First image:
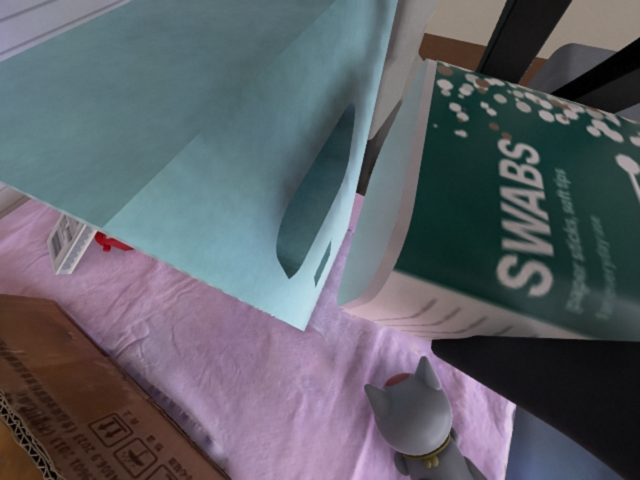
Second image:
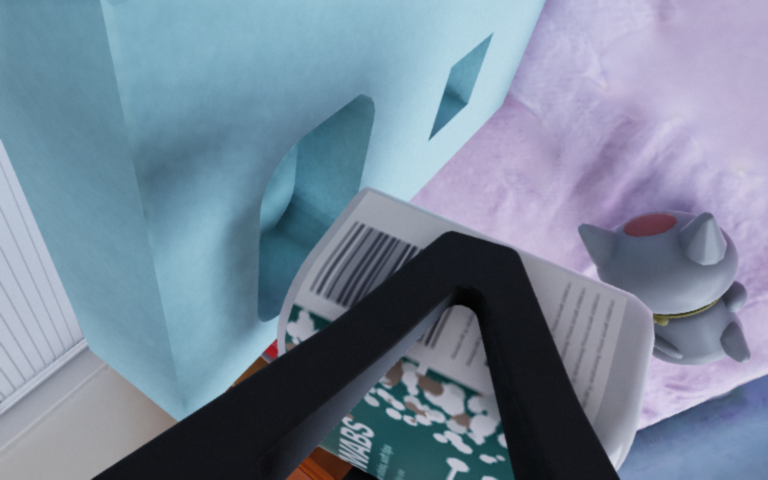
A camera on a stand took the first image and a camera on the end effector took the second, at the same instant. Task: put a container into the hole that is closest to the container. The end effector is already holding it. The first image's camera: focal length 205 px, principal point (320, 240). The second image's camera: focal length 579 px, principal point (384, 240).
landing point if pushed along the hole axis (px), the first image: (315, 169)
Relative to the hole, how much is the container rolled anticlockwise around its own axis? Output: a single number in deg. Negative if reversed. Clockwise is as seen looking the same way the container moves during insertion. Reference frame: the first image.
1.0
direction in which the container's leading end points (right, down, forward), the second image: [-0.89, -0.39, 0.23]
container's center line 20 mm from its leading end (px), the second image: (406, 352)
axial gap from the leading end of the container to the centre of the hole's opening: 18.2 mm
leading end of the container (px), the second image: (328, 315)
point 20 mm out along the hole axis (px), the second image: (380, 260)
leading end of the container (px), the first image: (376, 189)
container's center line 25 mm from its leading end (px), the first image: (466, 218)
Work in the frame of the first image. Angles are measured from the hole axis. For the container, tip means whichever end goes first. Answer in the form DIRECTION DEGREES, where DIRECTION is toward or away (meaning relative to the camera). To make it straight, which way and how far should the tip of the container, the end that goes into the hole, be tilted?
away 8.9
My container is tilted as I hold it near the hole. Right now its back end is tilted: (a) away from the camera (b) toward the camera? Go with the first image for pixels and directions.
a
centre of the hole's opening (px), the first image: (323, 193)
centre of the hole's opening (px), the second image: (314, 218)
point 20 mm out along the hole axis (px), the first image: (375, 210)
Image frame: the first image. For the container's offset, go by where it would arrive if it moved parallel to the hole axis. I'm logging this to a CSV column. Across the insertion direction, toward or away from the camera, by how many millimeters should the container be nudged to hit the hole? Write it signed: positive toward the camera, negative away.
-16.9
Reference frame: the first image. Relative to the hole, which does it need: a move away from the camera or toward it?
away
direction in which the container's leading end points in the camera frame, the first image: [-0.94, -0.33, 0.03]
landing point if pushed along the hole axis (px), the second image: (268, 273)
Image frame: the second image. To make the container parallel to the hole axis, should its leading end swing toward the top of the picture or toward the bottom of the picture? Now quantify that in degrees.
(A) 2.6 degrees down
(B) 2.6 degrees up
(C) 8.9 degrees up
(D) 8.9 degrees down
C
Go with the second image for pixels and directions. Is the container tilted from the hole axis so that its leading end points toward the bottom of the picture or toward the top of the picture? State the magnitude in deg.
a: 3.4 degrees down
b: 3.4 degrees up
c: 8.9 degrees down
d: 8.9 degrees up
c
